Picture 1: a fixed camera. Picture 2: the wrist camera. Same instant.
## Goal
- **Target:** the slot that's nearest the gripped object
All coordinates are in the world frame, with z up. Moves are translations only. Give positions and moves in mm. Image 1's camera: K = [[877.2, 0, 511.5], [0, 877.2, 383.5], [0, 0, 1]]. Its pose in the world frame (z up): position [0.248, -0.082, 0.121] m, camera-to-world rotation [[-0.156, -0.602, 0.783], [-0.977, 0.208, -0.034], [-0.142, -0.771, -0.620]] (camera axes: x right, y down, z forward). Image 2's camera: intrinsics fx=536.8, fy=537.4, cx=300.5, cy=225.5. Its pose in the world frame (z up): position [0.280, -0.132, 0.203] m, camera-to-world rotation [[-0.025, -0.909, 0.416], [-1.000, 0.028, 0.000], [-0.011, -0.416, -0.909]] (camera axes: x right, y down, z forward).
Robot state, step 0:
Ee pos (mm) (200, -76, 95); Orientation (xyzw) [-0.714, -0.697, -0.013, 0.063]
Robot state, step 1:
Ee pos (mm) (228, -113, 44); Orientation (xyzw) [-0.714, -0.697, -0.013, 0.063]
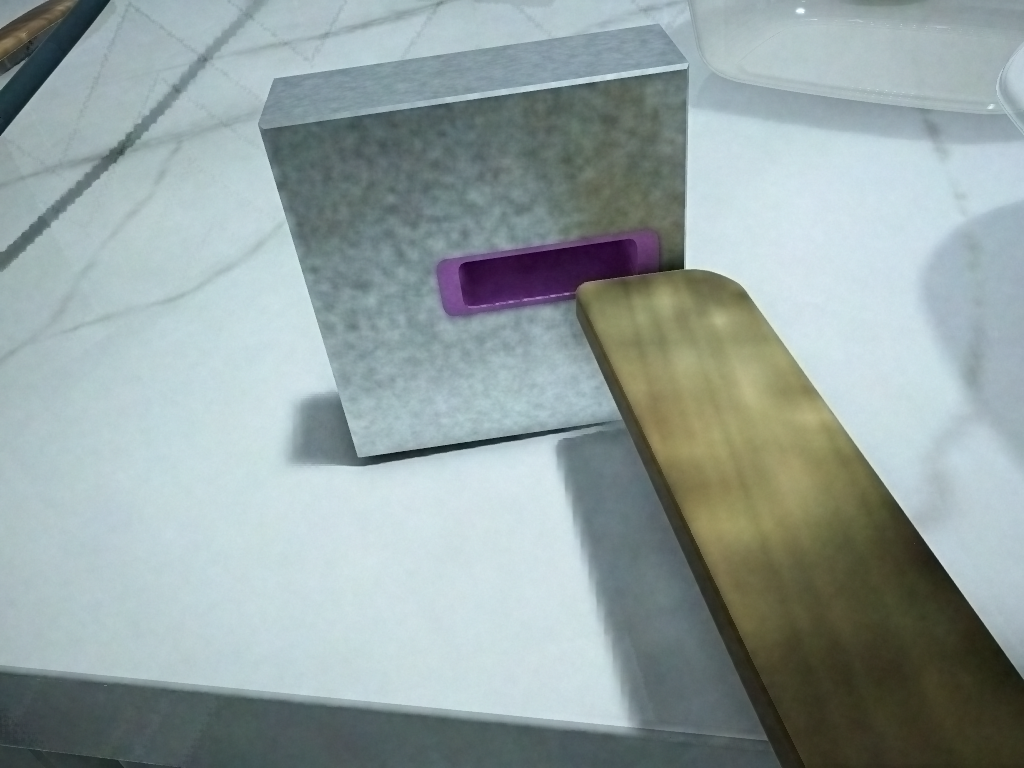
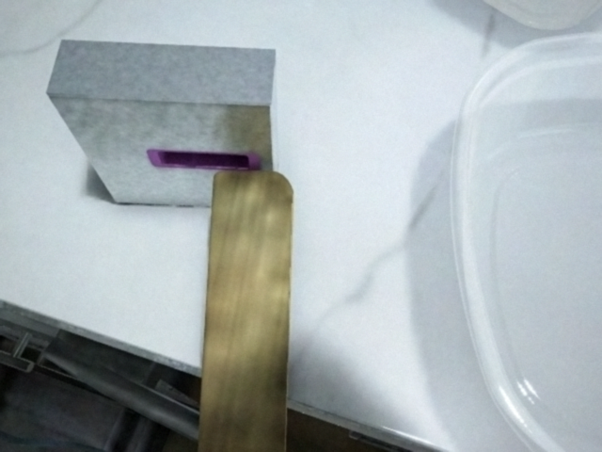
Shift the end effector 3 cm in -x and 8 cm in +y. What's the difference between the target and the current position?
(-30, 80, 0)

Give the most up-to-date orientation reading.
[-0.714, -0.697, -0.013, 0.063]

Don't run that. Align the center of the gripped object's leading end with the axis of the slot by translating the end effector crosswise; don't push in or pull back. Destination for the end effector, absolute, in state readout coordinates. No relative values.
(229, -95, 49)

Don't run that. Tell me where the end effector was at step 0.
(200, -76, 95)
